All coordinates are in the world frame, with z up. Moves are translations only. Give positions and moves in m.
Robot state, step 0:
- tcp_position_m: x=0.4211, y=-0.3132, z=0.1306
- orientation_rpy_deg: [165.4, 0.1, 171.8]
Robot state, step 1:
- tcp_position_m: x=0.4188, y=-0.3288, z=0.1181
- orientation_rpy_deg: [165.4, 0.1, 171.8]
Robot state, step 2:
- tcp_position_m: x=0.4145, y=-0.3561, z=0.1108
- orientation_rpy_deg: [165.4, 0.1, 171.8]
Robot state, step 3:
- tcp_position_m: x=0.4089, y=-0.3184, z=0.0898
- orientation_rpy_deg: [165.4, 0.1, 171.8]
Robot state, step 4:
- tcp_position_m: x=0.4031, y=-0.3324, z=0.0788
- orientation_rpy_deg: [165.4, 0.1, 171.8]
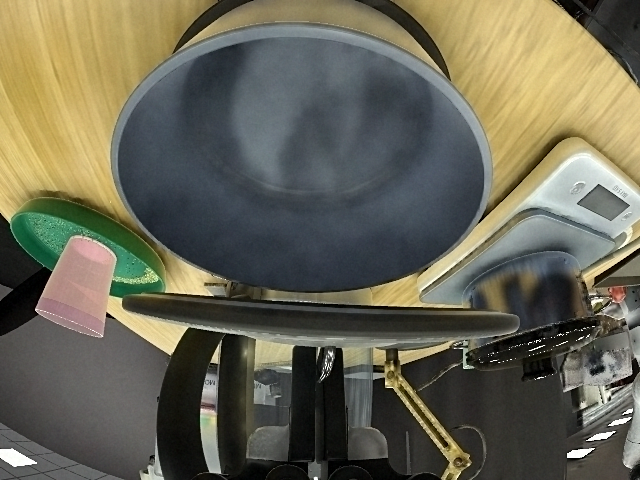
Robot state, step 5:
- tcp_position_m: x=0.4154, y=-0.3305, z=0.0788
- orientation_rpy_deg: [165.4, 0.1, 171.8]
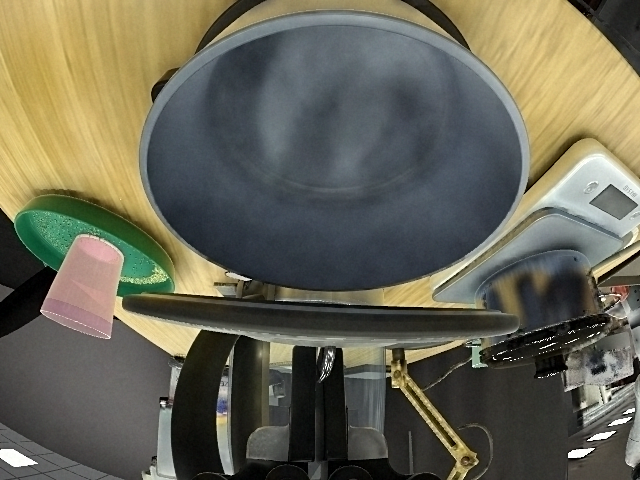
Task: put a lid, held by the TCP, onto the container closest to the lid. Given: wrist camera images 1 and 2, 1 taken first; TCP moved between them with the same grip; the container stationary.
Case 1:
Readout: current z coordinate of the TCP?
0.0788

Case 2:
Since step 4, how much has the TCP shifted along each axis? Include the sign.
x=0.0123, y=0.0019, z=0.0000

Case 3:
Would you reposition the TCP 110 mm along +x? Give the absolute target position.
x=0.5254, y=-0.3305, z=0.0788
